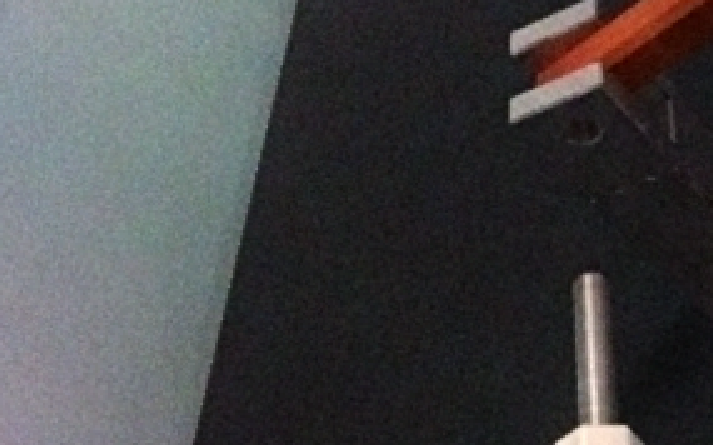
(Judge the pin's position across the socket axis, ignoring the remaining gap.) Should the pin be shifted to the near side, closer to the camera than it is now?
Yes
